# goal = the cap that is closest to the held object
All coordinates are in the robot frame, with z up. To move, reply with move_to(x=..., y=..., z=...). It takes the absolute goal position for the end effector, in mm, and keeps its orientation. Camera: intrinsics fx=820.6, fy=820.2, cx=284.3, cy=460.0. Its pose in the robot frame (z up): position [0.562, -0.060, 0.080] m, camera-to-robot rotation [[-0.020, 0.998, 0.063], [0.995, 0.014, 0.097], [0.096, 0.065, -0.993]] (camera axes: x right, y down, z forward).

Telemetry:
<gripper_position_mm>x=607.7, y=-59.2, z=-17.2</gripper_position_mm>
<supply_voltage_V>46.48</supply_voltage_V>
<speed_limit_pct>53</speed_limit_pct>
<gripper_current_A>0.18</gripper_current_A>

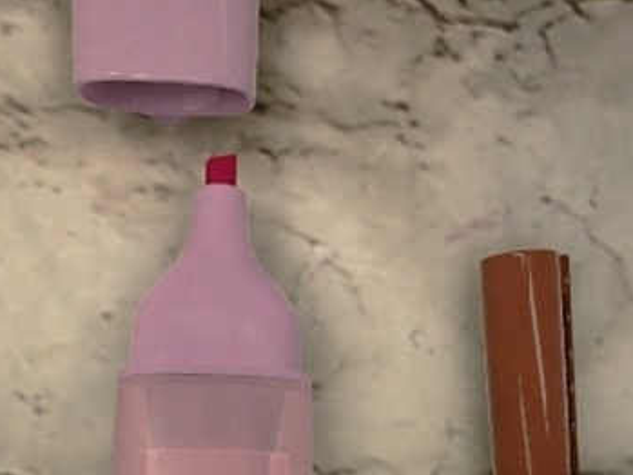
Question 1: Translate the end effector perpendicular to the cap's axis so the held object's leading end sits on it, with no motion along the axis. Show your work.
Now at x=607.7, y=-59.2, z=-17.2
Move by x=-0.1, y=-7.4, z=-2.1
x: 607.7 - 0.1 = 607.6
y: -59.2 - 7.4 = -66.6
z: -17.2 - 2.1 = -19.3
Final answer: move_to(x=607.6, y=-66.6, z=-19.3)
